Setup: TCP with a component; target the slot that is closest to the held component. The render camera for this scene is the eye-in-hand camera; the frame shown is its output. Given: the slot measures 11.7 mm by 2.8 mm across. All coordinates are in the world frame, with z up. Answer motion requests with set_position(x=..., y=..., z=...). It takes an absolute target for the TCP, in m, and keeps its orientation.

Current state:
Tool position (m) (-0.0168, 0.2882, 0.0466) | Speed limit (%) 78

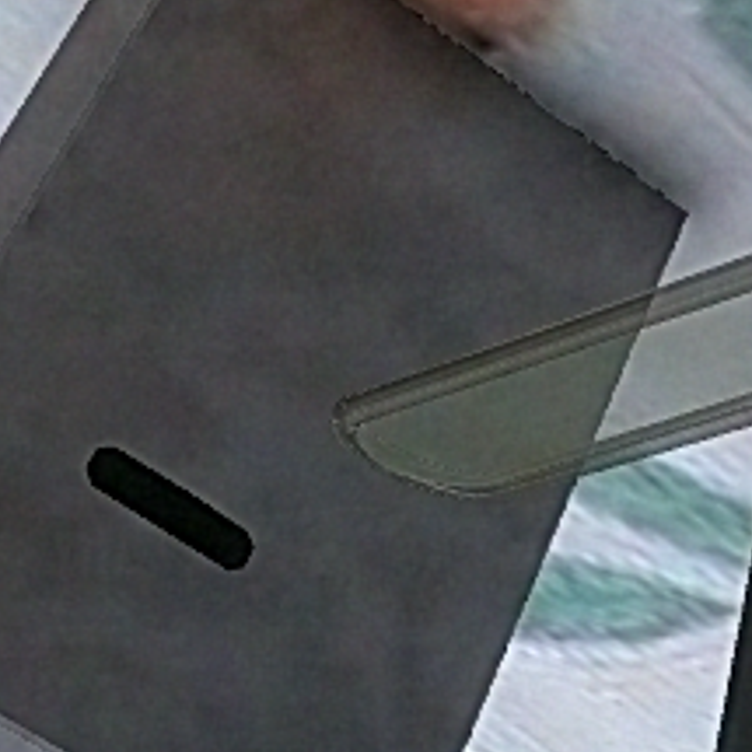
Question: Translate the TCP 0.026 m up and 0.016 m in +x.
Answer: set_position(x=-0.0008, y=0.2882, z=0.0726)
